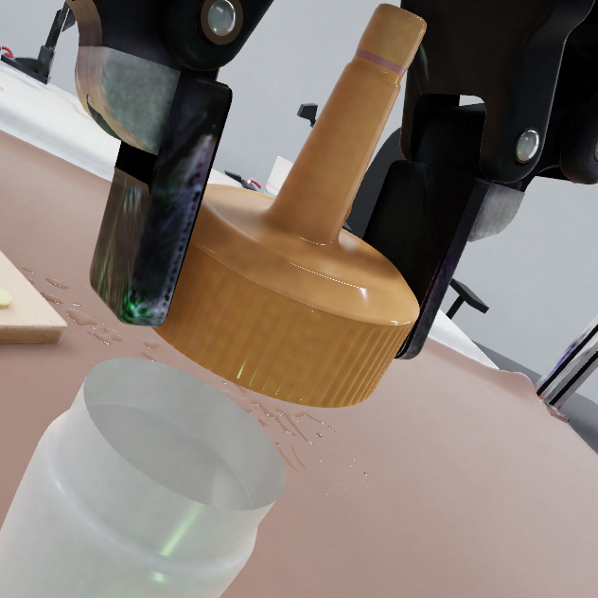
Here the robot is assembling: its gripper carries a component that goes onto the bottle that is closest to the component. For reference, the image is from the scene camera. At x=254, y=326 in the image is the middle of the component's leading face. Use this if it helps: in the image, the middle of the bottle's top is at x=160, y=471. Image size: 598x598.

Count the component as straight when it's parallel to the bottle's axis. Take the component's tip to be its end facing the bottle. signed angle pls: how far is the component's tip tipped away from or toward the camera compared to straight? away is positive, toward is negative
+4°
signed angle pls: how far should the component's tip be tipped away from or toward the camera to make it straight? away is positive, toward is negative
-4°
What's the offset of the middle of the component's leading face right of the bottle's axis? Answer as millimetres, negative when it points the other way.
0.8
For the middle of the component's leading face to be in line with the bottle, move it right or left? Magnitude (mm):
0.8 mm left
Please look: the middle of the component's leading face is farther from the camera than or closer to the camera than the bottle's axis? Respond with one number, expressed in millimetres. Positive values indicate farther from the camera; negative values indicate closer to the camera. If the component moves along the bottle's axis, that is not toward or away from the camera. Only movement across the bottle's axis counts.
6.1
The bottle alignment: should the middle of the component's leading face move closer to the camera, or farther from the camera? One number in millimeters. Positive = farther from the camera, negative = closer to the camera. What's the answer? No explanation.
-6.1
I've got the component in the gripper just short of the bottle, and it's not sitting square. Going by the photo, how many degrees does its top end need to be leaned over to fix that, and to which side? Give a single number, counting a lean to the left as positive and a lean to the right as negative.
-6°
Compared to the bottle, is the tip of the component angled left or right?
Right.
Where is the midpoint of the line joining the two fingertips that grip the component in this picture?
x=265, y=347
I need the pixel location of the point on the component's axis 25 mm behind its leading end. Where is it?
x=308, y=212
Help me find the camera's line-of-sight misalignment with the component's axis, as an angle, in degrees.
68
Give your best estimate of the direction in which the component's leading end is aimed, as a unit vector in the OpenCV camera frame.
[-0.35, 0.81, 0.47]
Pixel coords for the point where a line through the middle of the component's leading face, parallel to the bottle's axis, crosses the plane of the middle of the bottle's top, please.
x=171, y=461
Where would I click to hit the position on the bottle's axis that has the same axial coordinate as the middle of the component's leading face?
x=245, y=332
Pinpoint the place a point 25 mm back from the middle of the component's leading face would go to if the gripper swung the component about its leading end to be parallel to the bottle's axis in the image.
x=322, y=217
